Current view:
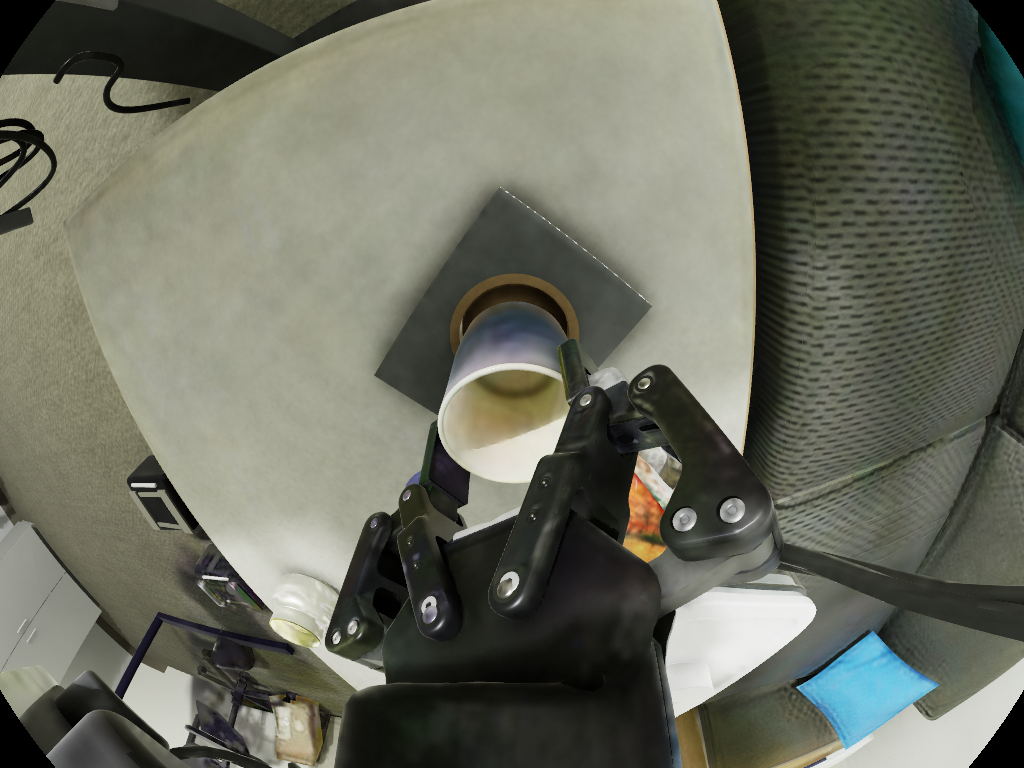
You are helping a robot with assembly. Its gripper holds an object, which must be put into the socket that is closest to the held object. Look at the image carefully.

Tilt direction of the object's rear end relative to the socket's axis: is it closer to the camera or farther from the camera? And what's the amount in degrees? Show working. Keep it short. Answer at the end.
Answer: If it were straight, the object would be seen about 22° from end-on
It's seen about 30° from end-on
Its rear end leans 30 - 22 = 8° farther from the camera, so its leading end points closer to the camera
Final answer: farther, 8 degrees

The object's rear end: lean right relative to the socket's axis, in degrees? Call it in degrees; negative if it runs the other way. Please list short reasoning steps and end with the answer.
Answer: Leading end at (514, 347)
50 mm back along its center line: (515, 406)
If it were straight, that would be at (513, 393)
The difference has a component of 2.2 px right
At about 2.39 px/mm, that's 2.2 / 2.39 = 0.9 mm
Its rear end leans asin(0.9 / 50) = 1° that way, so its leading end points left
Final answer: 1

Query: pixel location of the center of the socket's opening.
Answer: (514, 337)

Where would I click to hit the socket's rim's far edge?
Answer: (513, 386)

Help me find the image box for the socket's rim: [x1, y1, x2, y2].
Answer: [459, 284, 569, 386]

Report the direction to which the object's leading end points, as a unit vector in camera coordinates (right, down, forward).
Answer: [0.00, -0.57, 0.82]

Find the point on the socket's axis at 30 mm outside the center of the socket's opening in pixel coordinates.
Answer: (513, 359)

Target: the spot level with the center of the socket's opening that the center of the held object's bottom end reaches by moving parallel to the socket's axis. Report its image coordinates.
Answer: (515, 338)

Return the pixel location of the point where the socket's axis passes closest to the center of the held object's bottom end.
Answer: (514, 347)

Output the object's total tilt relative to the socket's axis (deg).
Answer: 7 degrees
